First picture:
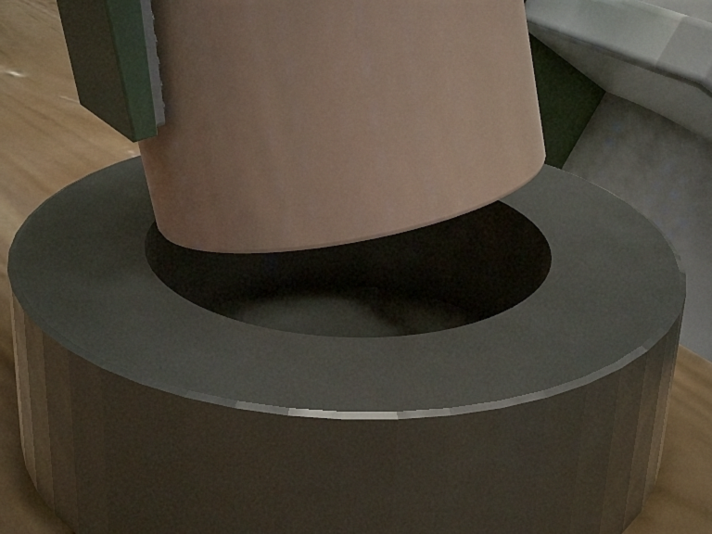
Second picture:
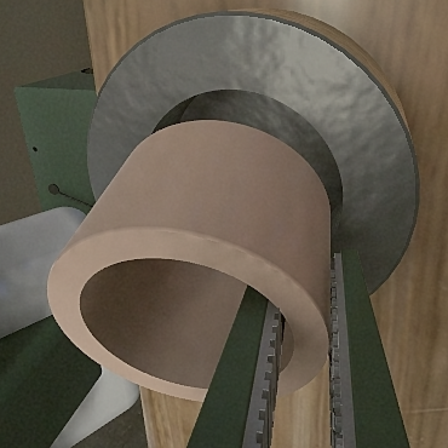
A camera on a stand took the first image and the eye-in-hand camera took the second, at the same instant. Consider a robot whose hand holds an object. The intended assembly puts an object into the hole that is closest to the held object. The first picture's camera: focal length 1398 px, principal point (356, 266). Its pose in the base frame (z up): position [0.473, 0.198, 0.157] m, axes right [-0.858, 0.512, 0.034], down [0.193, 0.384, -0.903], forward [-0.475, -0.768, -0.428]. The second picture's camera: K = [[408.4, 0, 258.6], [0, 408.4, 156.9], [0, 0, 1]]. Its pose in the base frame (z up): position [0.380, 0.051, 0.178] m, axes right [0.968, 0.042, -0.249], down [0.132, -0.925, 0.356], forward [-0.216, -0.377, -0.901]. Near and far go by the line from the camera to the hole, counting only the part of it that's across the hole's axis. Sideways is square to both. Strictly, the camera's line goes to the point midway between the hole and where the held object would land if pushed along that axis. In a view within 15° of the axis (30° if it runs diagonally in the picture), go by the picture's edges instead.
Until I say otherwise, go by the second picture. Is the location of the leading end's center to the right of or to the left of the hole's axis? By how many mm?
left, 0.2 mm

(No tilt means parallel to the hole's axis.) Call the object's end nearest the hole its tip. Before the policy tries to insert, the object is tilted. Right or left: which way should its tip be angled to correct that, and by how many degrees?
Right, 12.0 degrees

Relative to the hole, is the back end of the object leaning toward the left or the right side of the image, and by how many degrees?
Toward the right side, 12.0 degrees

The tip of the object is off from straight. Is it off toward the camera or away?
toward

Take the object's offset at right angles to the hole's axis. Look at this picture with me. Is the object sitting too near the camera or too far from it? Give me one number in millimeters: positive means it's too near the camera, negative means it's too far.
-3.7 mm

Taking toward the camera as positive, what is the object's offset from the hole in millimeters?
-3.7 mm
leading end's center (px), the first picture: (350, 187)
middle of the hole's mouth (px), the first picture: (348, 241)
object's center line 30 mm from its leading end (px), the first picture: (323, 41)
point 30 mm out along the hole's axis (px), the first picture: (353, 100)
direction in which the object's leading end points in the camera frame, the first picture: [0.18, 0.94, 0.30]
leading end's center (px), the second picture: (223, 211)
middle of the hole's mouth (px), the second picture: (237, 192)
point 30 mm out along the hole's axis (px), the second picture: (209, 232)
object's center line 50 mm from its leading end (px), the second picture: (185, 333)
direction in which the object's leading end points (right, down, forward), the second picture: [0.14, -0.57, 0.81]
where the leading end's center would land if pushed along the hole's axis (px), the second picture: (232, 198)
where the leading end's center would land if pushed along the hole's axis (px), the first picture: (349, 234)
